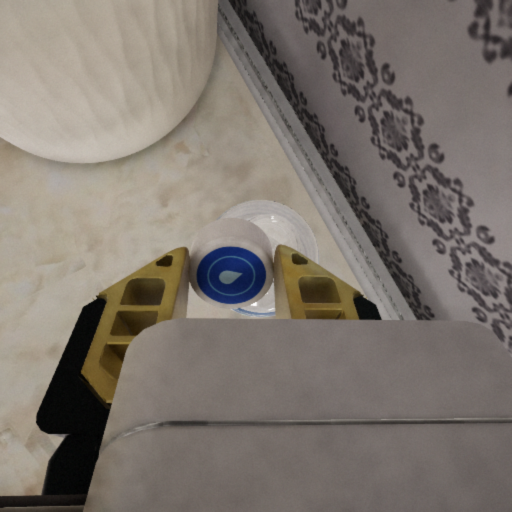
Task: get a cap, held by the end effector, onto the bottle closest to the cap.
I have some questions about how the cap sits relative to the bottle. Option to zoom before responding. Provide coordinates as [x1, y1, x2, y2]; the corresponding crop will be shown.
[140, 160, 350, 370]
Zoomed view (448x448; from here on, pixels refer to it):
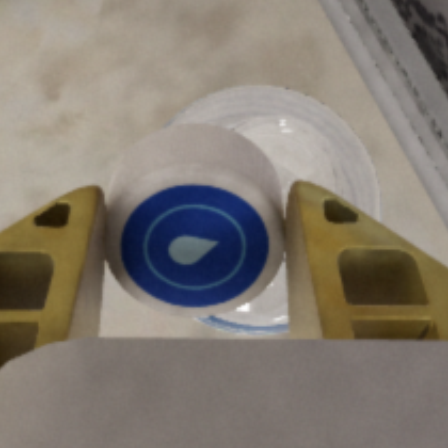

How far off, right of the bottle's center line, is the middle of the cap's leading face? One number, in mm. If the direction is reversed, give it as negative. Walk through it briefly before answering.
Bottom at [195, 200], bottle at [276, 181]
Gap along the axis ≈ 11.7 mm
Pushed straight on, it lands at [195, 207]
Its miss has a component of 80.6 px left
Scale that way ≈ 5.19 px/mm
Offset = 80.6 / 5.19 = 15.5 mm
So: -15.5

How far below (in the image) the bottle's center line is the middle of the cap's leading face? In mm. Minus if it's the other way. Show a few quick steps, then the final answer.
Bottom at [195, 200], bottle at [276, 181]
Gap along the axis ≈ 11.7 mm
Pushed straight on, it lands at [195, 207]
Its miss has a component of 26.5 px down in the image
Scale that way ≈ 5.16 px/mm
Offset = 26.5 / 5.16 = 5.1 mm
So: 5.1

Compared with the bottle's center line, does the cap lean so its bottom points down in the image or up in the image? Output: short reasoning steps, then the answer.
Bottom at [195, 200]
10 mm back along its center line: [195, 231]
If it were straight, that would be at [195, 194]
The difference has a component of 35.8 px down in the image
At about 5.93 px/mm, that's 35.8 / 5.93 = 6.0 mm
Its tail end leans asin(6.0 / 10) = 37° that way, so its bottom points up in the image
So: Up
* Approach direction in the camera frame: [-0.06, 0.11, 0.99]
